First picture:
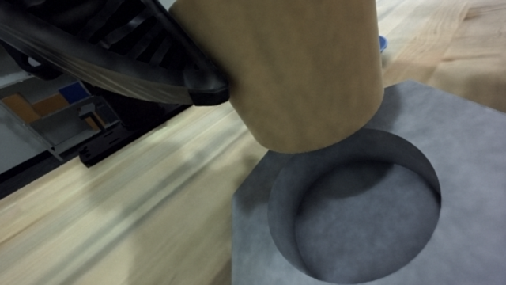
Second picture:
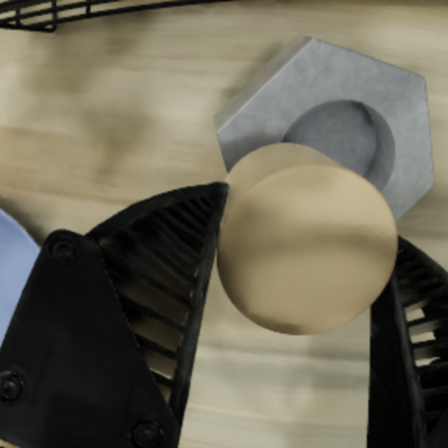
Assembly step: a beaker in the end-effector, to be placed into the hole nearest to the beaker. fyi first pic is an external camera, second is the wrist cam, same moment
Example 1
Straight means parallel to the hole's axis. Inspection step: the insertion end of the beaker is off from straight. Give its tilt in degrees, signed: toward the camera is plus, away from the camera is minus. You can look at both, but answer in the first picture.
-6°
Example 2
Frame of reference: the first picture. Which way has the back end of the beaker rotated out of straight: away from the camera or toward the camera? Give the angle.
Toward the camera, 6°
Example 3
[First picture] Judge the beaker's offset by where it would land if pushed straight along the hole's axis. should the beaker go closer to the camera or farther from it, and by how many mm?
closer to the camera, 30.7 mm
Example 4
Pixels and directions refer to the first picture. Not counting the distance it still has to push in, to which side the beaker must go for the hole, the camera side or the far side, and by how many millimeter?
To the camera side, 30.7 mm.
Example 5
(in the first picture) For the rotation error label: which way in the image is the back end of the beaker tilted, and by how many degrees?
Right, 10°
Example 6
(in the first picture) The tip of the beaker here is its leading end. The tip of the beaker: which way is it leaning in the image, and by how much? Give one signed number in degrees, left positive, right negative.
10°
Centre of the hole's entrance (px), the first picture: (331, 188)
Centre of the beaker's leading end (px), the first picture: (308, 104)
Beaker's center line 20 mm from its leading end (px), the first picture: (293, 66)
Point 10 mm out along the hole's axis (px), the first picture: (319, 174)
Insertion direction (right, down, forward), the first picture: [0.63, 0.62, 0.47]
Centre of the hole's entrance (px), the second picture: (338, 162)
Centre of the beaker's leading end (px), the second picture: (283, 208)
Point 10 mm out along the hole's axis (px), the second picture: (345, 169)
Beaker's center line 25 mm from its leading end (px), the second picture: (293, 225)
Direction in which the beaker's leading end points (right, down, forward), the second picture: [-0.13, -0.11, 0.98]
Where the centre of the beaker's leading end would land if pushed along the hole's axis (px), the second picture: (276, 191)
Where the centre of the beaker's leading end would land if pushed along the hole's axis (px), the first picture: (326, 131)
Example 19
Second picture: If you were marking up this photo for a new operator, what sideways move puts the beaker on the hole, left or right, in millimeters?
Right, 30.8 mm
